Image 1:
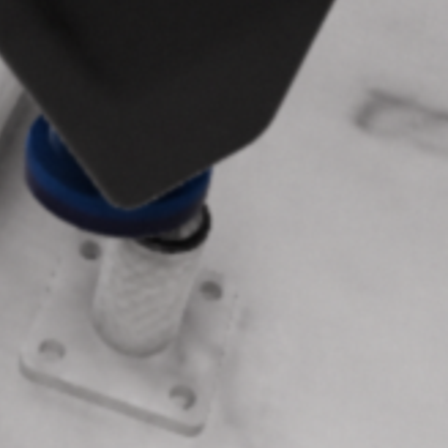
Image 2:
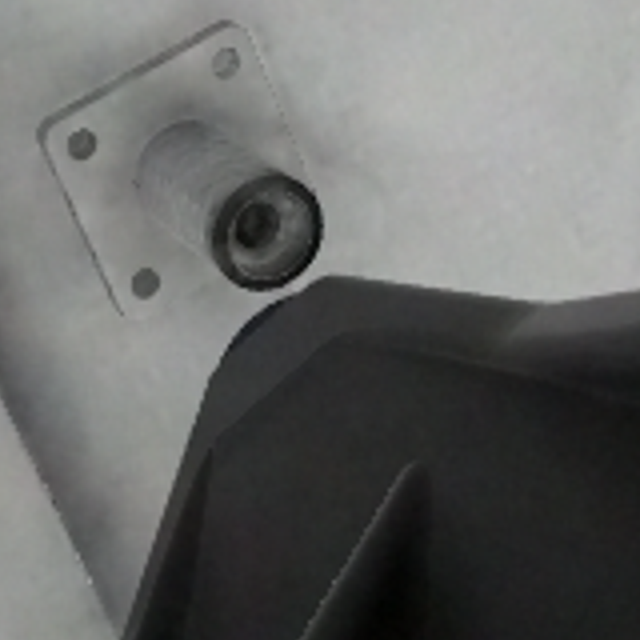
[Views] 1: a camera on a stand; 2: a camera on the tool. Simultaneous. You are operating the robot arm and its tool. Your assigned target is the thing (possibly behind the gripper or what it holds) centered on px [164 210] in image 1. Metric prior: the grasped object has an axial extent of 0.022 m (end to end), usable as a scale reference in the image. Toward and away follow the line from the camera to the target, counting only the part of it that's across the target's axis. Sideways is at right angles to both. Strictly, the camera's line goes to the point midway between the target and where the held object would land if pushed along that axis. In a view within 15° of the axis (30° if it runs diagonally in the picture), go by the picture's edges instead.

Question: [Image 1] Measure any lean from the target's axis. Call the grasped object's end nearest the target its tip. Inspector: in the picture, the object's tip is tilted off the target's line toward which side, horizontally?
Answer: Right
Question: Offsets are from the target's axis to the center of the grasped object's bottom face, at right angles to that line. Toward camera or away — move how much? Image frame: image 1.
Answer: 6.8 mm away from the camera.
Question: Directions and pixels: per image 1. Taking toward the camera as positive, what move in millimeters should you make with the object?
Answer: -6.8 mm
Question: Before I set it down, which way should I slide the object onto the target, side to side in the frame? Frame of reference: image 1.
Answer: Right
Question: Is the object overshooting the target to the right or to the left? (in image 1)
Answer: left
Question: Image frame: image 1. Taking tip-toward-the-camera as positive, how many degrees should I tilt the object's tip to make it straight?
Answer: -8 degrees
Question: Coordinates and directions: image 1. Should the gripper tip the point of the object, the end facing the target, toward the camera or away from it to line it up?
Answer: Away from it
